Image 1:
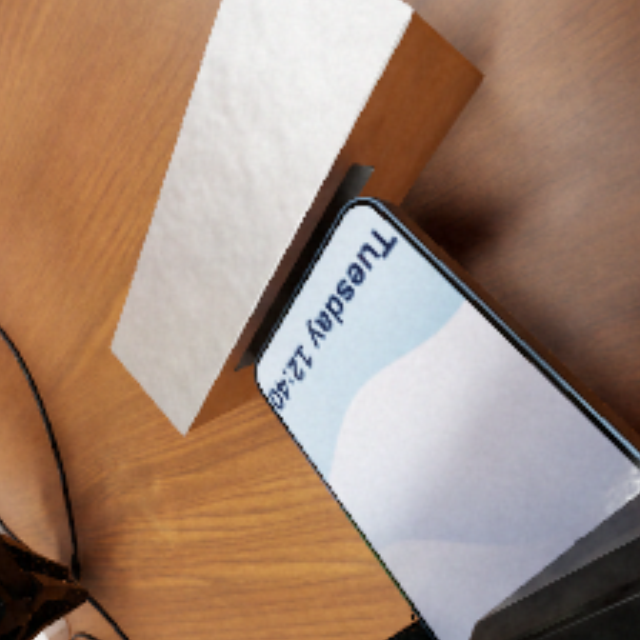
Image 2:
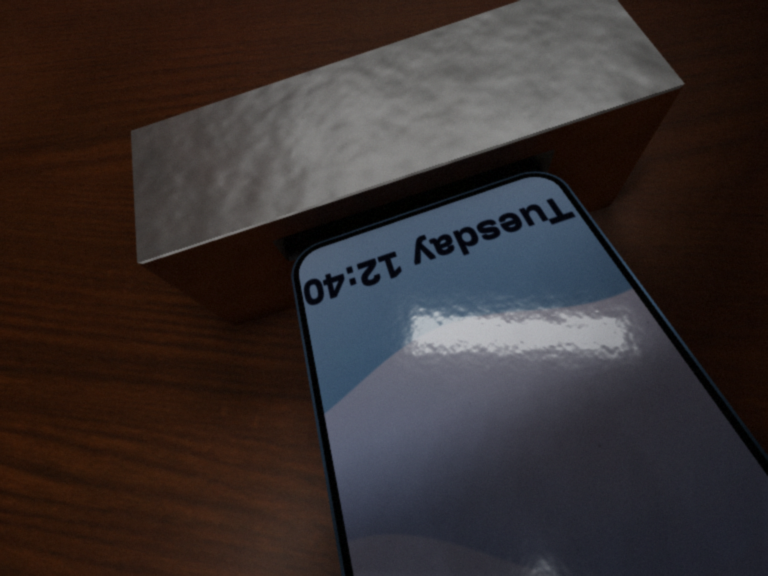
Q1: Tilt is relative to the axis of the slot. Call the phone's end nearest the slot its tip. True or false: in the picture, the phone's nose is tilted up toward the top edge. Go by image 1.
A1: True
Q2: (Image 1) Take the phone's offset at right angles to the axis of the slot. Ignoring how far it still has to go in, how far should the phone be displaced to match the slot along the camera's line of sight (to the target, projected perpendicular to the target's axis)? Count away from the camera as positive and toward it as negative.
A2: +2.0 mm
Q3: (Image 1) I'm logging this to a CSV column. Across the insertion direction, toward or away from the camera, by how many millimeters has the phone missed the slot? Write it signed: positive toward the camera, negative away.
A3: 2.0
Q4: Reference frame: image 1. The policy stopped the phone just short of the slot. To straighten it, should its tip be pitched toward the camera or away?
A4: Its tip should be pitched toward the camera.
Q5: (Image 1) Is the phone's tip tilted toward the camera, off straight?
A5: No.
